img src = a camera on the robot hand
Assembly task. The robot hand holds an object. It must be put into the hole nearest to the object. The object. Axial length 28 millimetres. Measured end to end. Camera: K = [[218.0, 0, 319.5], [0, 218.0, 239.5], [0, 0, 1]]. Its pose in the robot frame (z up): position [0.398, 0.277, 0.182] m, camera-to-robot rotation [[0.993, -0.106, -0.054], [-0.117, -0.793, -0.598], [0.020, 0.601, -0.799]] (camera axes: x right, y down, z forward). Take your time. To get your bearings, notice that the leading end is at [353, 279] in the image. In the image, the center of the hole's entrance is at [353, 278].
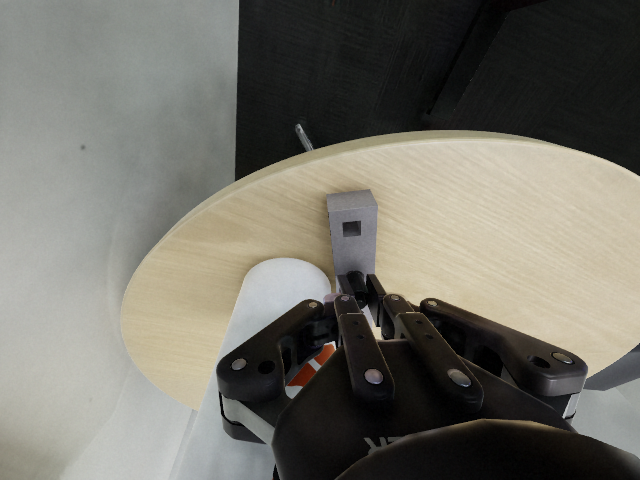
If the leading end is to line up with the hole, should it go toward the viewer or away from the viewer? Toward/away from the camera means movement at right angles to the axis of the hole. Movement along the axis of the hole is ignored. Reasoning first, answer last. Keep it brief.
Leading end at [353, 279], hole at [353, 278]
Gap along the axis ≈ 5.2 mm
Pushed straight in, it lands at [352, 275]
Its miss has a component of 3.3 px toward the viewer
Scale that way ≈ 0.82 px/mm
Offset = 3.3 / 0.82 = 4.0 mm
Final answer: away

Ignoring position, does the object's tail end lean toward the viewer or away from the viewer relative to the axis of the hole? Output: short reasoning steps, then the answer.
Leading end at [353, 279]
20 mm back along its center line: [357, 297]
If it were straight, that would be at [357, 299]
The difference has a component of 2.1 px toward the viewer
At about 0.85 px/mm, that's 2.1 / 0.85 = 2.5 mm
Its tail end leans asin(2.5 / 20) = 7° that way, so its leading end points away from the viewer
Final answer: toward

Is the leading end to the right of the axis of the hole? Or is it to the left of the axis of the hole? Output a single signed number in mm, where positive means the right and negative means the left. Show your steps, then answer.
Leading end at [353, 279], hole at [353, 278]
Gap along the axis ≈ 5.2 mm
Pushed straight in, it lands at [352, 275]
Its miss has a component of 0.5 px to the left
Scale that way ≈ 1.2 px/mm
Offset = 0.5 / 1.2 = 0.4 mm
Final answer: -0.4

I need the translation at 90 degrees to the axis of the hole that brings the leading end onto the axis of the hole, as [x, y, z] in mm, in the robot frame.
[0.8, -3.9, 0.0]

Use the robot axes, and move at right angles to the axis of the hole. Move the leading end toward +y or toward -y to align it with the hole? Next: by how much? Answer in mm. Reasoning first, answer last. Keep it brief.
Move to the right ≈ 0.4 mm, along [0.99, 0.10, 0.00]
Move away from the viewer ≈ 4.0 mm, along [0.10, -0.99, 0.00]
y: 0.4 × 0.1 + 4.0 × -0.99 = -3.9 mm
Final answer: 3.9 mm -y

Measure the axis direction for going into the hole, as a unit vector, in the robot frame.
[0.00, 0.00, -1.00]
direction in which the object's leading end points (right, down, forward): [-0.02, -0.50, 0.87]
